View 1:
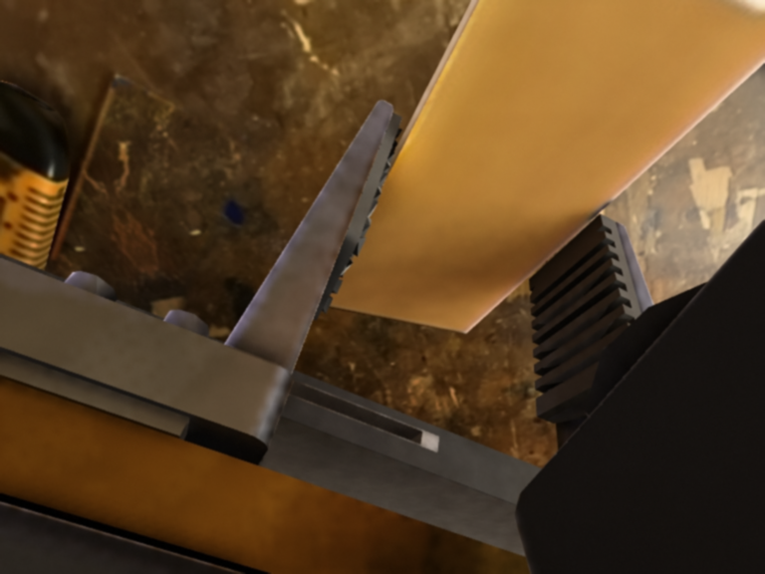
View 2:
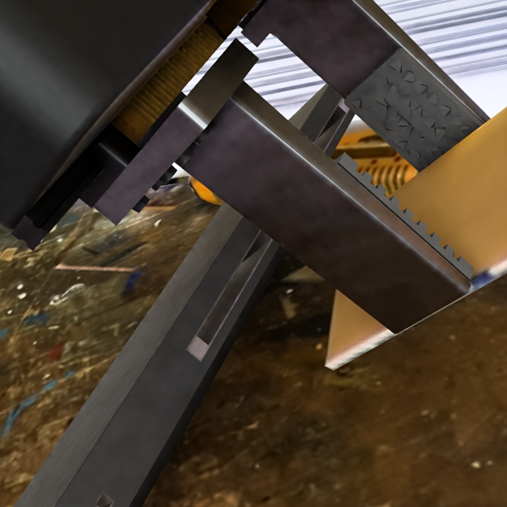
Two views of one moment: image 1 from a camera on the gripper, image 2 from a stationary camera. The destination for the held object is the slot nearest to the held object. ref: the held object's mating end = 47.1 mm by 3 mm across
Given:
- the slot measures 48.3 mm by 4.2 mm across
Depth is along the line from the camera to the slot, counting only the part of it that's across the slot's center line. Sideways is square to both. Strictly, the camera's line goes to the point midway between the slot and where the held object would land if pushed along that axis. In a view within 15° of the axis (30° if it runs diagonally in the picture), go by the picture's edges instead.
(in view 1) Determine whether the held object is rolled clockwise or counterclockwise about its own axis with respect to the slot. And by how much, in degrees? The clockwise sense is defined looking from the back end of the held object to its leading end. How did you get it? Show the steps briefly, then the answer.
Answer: Across its leading end, its midline runs from [319, 301] to [464, 330]
Matched to the slot, that would run from [323, 284] to [465, 347]
So it's rolled about 15° counterclockwise
Answer: Counterclockwise, 15°
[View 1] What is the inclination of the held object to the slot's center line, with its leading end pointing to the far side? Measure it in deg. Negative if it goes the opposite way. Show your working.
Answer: If it were straight, the held object would be seen about 42° from end-on
It's seen about 42° from end-on
Its back end leans 42 - 42 = 0°
Answer: 0
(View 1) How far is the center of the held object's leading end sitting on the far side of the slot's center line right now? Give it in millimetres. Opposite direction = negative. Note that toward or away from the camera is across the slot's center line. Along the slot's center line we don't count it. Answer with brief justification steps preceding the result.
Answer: View 1: leading end at [396, 316], slot at [350, 410]
View 2: leading end at [337, 296], slot at [236, 284]
Let g be the gap along the axis, d the offset away from view 1's camera, and s the offset to the right in view 1
s ≈ -7.3 mm
In view 1 it looks 28.3 mm out along the axis: 0.48 g + 0.88 d + 0.05 s = 28.3
In view 2 it looks 20.0 mm out along the axis: 0.68 g - 0.08 d - 0.73 s = 20.0
Solving: g = 23.9 mm, d = 19.6 mm
Answer: 19.6
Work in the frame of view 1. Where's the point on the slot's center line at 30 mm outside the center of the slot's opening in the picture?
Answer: [390, 366]
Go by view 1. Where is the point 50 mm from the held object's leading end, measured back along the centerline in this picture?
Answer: [495, 194]
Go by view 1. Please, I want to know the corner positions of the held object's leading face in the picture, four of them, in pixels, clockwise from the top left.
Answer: [320, 297], [463, 326], [465, 334], [319, 306]
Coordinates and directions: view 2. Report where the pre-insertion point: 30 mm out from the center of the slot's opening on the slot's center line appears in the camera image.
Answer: [296, 237]
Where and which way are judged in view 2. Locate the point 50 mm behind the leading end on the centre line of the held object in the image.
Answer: [467, 210]
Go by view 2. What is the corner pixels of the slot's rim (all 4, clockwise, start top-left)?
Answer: [261, 230], [271, 238], [208, 345], [196, 335]
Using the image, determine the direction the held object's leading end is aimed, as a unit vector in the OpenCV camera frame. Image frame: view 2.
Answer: [-0.54, 0.44, 0.71]
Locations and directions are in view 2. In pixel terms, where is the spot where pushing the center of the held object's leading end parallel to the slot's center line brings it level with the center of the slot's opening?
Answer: [288, 329]
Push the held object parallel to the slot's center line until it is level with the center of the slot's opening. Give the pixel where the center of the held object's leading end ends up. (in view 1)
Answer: [367, 354]
